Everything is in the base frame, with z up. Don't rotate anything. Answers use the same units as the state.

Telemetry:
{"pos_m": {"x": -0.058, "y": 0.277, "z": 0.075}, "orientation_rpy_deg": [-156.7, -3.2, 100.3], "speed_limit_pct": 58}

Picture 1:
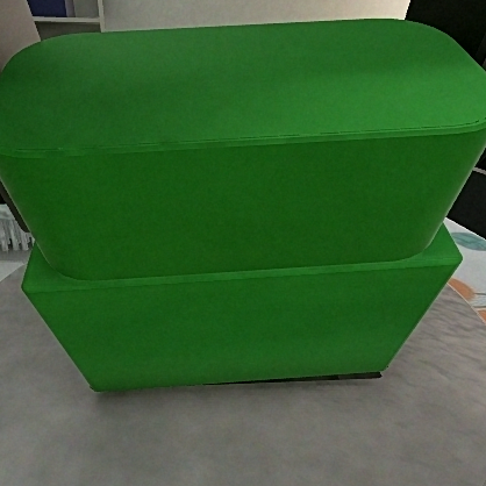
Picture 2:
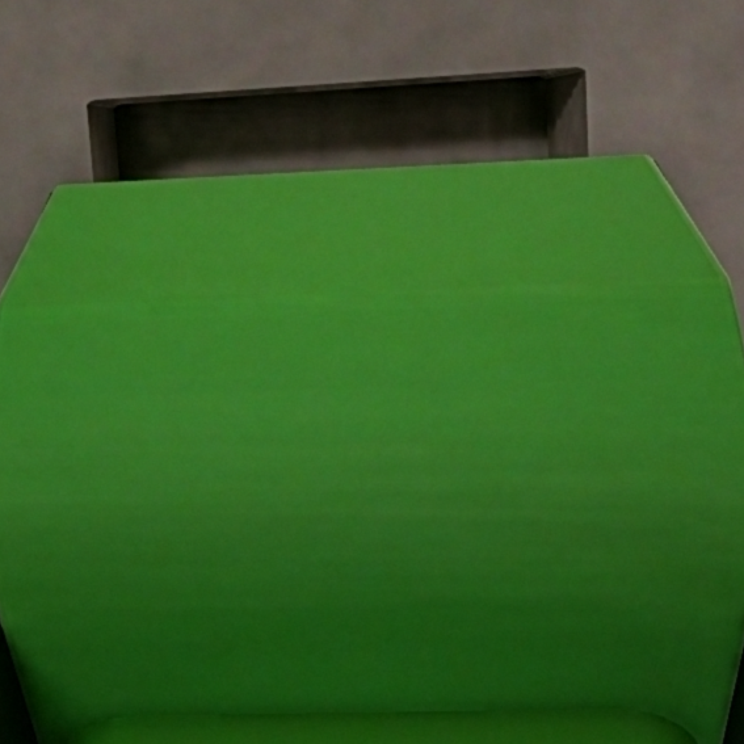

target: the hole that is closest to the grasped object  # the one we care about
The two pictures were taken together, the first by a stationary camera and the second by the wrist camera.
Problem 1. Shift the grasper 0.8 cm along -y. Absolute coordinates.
{"x": -0.058, "y": 0.269, "z": 0.075}
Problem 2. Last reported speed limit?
58%
